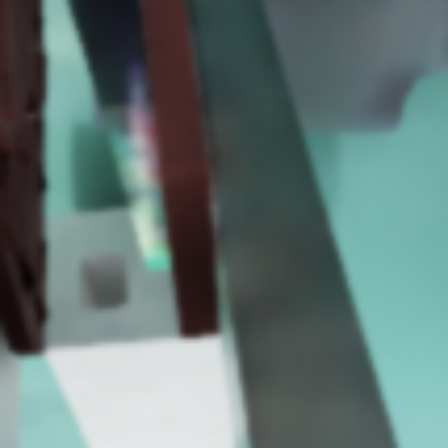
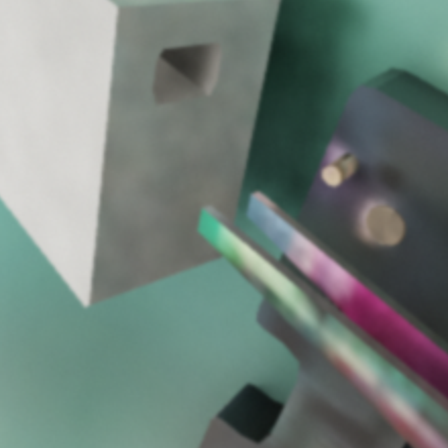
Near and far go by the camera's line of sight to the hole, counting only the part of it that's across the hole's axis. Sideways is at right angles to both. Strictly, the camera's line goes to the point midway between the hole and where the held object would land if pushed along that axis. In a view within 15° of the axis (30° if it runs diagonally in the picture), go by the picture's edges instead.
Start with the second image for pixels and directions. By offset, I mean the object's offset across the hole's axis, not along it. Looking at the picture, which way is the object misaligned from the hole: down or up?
Down

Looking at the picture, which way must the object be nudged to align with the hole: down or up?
Up

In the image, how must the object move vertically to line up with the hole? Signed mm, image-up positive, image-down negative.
+9 mm
